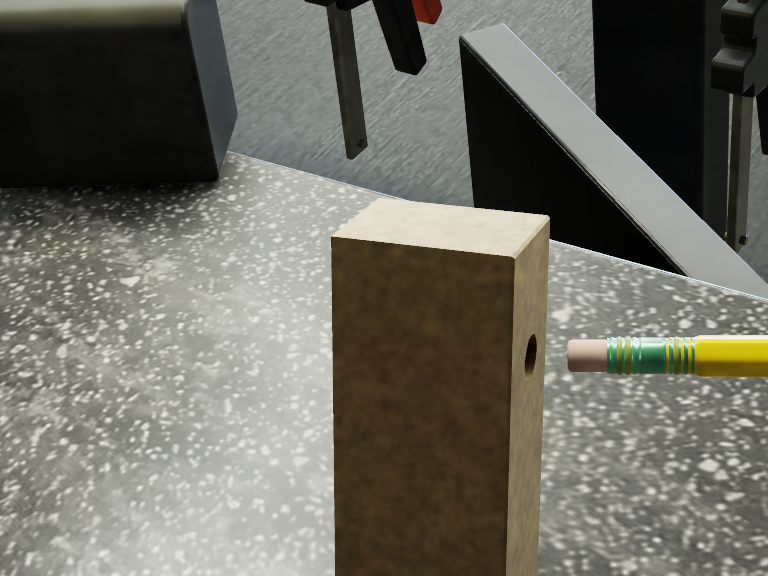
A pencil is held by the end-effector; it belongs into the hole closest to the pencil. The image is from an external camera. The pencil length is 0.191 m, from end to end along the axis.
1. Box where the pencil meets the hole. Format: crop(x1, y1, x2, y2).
crop(460, 200, 740, 480)
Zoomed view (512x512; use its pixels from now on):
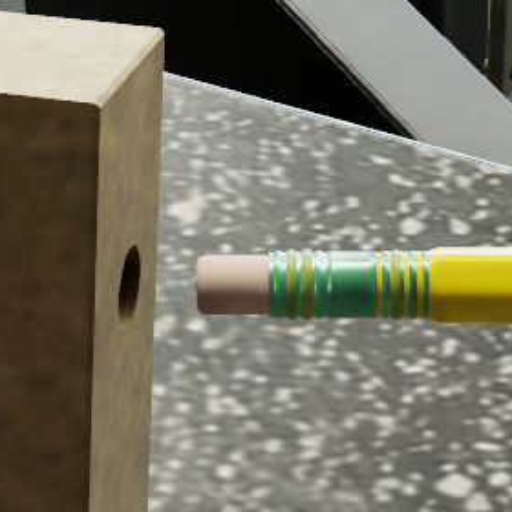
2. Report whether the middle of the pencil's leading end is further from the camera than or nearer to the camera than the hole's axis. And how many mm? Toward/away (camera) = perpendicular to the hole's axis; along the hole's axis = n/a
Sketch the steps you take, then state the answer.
Leading end at [196, 285], hole at [129, 287]
Gap along the axis ≈ 7.9 mm
Pushed straight in, it lands at [123, 275]
Its miss has a component of 7.2 px nearer to the camera
Scale that way ≈ 2.16 px/mm
Offset = 7.2 / 2.16 = 3.3 mm
Answer: Nearer, 3.3 mm
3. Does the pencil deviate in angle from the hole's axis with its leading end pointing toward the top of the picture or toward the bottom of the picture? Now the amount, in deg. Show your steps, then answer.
Leading end at [196, 285]
30 mm back along its center line: [488, 285]
If it were straight, that would be at [485, 322]
The difference has a component of 38.2 px toward the top of the picture
At about 9.76 px/mm, that's 38.2 / 9.76 = 3.9 mm
Its back end leans asin(3.9 / 30) = 7° that way, so its leading end points toward the bottom of the picture
Answer: Down, 7°
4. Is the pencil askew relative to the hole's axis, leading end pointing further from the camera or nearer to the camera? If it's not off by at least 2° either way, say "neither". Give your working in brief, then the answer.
If it were straight, the pencil would be seen about 78° from end-on
It's seen about 88° from end-on
Its back end leans 88 - 78 = 10° further from the camera, so its leading end points nearer to the camera
Answer: Nearer
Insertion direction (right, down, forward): [-0.94, -0.11, 0.32]
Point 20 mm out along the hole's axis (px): [314, 311]
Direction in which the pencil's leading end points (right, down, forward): [-0.99, 0.01, 0.14]
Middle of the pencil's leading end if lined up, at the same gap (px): [202, 296]
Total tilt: 12°
